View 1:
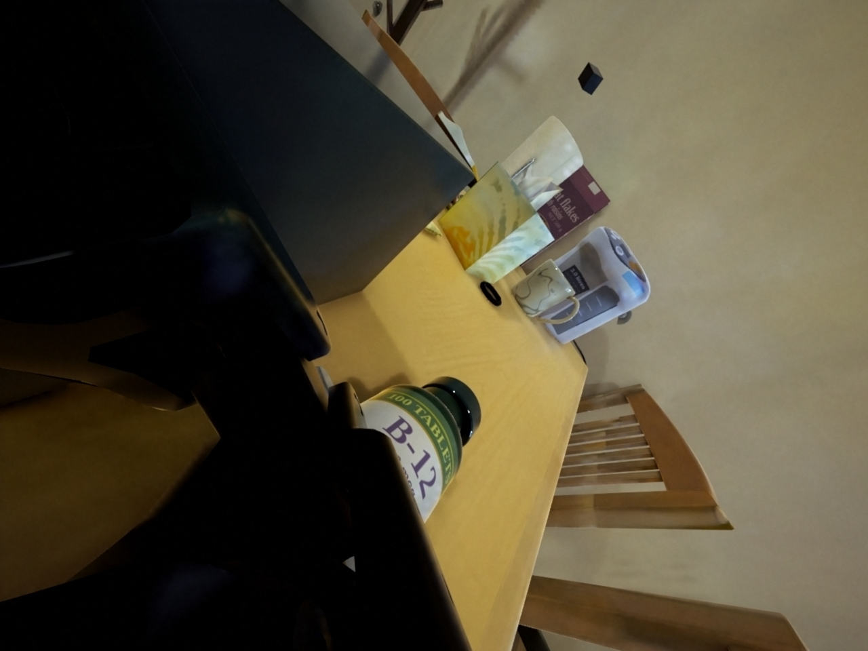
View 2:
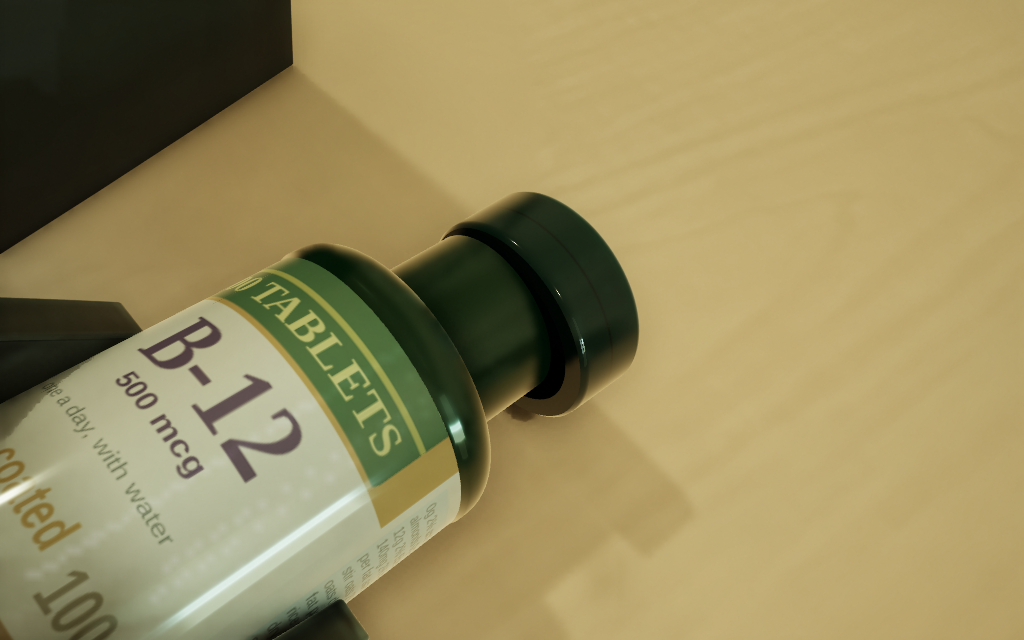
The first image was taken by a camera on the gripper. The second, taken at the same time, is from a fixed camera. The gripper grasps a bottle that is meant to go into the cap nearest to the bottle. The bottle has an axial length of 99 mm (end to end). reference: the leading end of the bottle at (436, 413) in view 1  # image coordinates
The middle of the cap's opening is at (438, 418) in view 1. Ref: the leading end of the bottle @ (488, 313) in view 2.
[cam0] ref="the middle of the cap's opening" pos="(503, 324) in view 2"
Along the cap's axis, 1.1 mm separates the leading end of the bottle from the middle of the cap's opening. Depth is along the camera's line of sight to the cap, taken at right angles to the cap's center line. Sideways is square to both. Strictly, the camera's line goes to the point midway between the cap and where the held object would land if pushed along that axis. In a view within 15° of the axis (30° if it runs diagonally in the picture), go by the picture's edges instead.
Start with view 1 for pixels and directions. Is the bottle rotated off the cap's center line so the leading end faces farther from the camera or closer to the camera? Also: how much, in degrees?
Farther, 1 degree

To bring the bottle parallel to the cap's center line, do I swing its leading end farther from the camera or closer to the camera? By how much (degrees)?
Closer, 1 degree

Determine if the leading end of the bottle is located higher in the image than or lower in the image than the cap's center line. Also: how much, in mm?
Higher, 2.5 mm

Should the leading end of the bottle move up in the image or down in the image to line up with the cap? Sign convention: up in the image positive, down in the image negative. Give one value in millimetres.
-2.5

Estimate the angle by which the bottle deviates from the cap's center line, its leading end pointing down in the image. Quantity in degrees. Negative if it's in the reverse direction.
-1
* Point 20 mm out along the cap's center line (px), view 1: (419, 436)
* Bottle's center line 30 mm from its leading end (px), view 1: (405, 442)
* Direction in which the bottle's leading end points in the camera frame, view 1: [0.48, -0.13, 0.87]
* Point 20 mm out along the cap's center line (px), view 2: (415, 381)
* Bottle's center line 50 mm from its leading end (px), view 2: (243, 469)
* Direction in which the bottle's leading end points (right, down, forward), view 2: [0.72, -0.47, 0.51]
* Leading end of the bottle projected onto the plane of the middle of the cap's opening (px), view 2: (493, 310)
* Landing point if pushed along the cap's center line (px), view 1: (437, 412)
